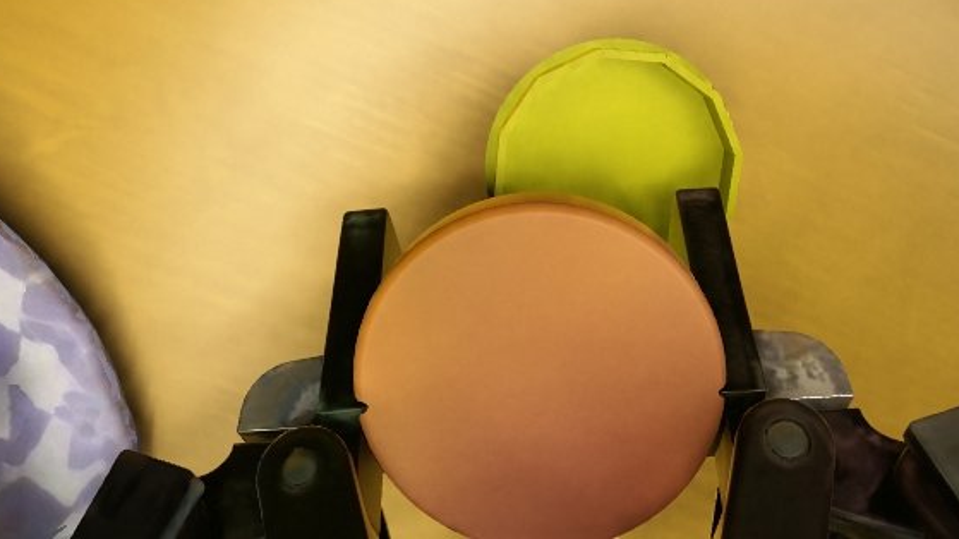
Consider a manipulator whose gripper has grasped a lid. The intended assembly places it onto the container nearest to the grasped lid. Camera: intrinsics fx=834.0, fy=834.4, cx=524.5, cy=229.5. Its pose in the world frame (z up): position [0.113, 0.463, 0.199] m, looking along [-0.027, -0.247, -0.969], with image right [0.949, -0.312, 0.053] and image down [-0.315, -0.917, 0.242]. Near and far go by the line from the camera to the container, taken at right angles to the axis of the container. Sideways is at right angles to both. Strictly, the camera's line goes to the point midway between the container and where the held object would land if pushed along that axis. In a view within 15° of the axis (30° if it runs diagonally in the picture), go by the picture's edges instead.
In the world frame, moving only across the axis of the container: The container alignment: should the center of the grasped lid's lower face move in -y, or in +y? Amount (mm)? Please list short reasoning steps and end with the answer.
Move right ≈ 23.4 mm, along [1.00, 0.09, 0.00]
Move away from the camera ≈ -13.3 mm, along [0.09, -1.00, 0.00]
y: 23.4 × 0.09 + -13.3 × -1.0 = 15.4 mm
So: 15.4 mm +y

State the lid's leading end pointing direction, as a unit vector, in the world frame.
[0.08, -0.05, -1.00]

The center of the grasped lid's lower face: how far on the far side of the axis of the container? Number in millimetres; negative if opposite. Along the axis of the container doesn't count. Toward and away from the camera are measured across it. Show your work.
Leading end at (539, 362), container at (619, 176)
Gap along the axis ≈ 31.2 mm
Pushed straight on, it lands at (527, 293)
Its miss has a component of 71.6 px away from the camera
Scale that way ≈ 5.4 px/mm
Offset = 71.6 / 5.4 = 13.3 mm
So: 13.3

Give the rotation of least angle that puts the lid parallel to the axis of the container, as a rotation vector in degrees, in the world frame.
[3, 5, 0]

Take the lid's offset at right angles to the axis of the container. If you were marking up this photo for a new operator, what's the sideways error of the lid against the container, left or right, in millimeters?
Left, 23.4 mm

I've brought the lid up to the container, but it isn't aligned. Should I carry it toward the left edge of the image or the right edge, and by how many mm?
The right edge, 23.4 mm

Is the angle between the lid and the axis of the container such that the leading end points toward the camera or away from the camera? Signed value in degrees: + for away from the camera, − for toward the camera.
3

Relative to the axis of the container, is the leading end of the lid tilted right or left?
right

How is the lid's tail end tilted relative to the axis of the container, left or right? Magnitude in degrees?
4° left
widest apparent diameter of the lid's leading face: 348 px
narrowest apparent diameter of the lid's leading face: 326 px
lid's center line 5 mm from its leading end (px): (538, 375)
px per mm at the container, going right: 5.7
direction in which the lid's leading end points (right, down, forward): [0.04, -0.22, 0.97]
